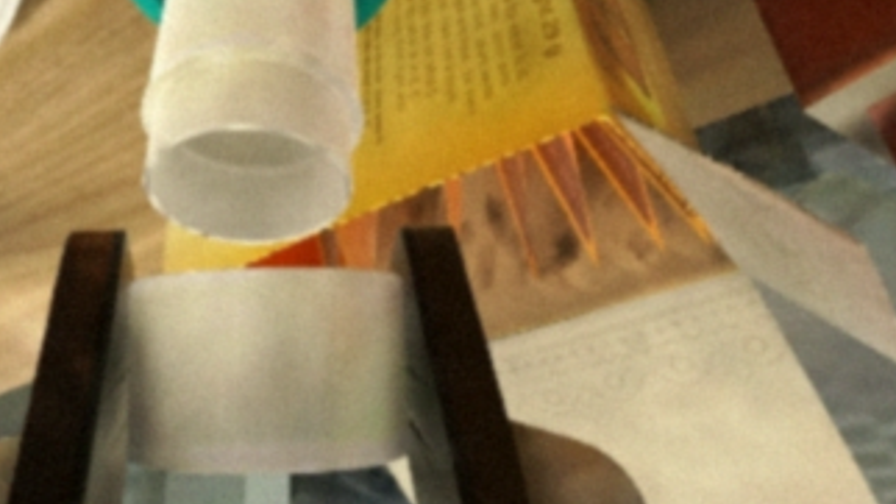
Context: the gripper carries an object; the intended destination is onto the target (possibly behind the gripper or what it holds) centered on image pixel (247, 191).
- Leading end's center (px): [265, 281]
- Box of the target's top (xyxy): [142, 126, 352, 245]
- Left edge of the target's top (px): [141, 186]
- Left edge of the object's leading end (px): [130, 284]
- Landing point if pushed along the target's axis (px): [269, 164]

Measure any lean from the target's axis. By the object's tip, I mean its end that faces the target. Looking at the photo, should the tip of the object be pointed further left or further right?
It should be pointed further right.

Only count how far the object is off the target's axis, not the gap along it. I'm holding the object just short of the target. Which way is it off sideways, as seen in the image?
Right.

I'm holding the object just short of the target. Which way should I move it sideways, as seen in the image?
Left.

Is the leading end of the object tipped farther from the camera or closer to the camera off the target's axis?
Closer

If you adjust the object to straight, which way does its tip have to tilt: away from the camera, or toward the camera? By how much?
Away from the camera, 22 degrees

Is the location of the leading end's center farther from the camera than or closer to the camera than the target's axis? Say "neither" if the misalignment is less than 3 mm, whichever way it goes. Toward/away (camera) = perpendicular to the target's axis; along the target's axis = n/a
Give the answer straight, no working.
Closer

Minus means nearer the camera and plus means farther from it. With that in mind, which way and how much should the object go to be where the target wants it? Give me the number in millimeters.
+6.9 mm
